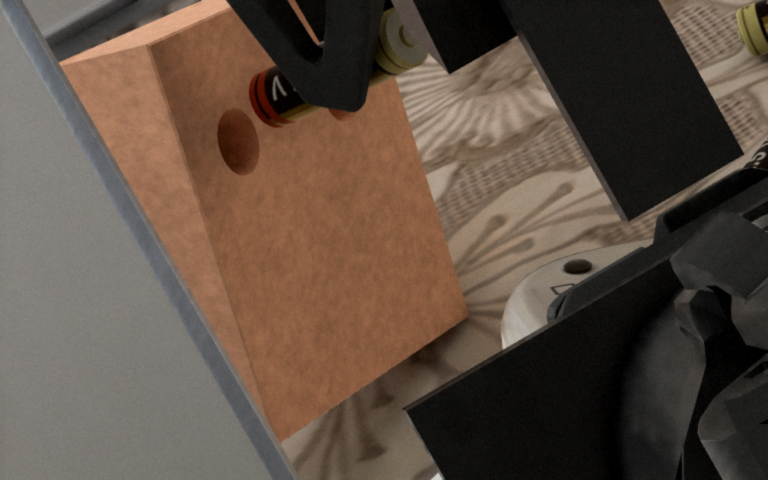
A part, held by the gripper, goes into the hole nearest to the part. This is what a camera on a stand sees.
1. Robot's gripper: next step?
Swing the part's rear end 8° down in the image and 12° farther from the camera, pivoting on its leading end. Move the part 7.9 mm down in the image. Then guide it straight in.
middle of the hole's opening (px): (238, 141)
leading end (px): (270, 100)
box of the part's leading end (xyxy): [246, 70, 293, 129]
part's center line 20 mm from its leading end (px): (325, 74)
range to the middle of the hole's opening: 73.1 cm

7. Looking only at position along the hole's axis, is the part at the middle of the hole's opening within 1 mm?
no
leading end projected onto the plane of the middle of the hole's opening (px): (231, 108)
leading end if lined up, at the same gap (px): (277, 133)
